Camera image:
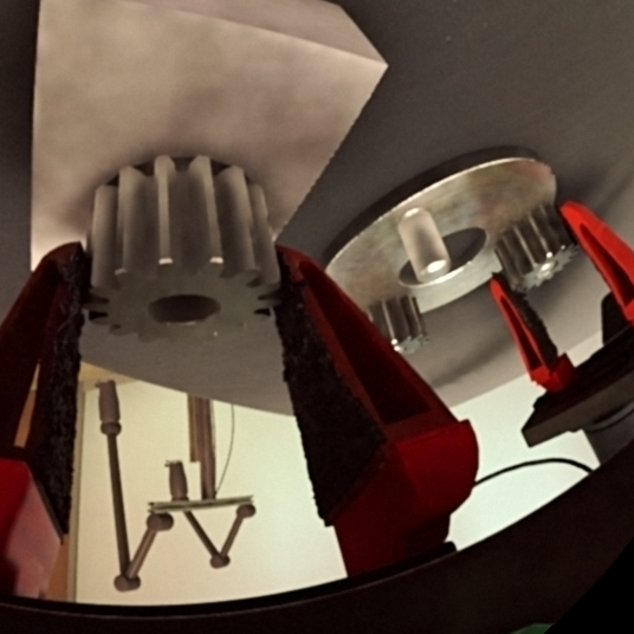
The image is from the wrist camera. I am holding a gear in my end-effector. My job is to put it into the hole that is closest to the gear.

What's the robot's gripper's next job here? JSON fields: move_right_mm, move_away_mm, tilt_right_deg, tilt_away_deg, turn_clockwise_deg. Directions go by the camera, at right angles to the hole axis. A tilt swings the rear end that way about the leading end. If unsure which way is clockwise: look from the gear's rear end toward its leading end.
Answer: {"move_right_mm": -0.1, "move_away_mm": 4.5, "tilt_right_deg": 0, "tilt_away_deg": -1, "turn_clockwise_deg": 0}
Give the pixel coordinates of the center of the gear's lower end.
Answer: x=177, y=215
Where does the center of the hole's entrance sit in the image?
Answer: x=177, y=218
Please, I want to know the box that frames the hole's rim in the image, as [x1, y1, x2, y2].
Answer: [91, 156, 262, 263]
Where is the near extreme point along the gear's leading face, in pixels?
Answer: x=173, y=153
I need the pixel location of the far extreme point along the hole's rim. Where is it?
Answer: x=180, y=262
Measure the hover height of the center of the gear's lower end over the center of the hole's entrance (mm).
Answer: 2.6 mm
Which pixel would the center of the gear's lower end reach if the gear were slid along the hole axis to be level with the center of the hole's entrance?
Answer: x=177, y=206
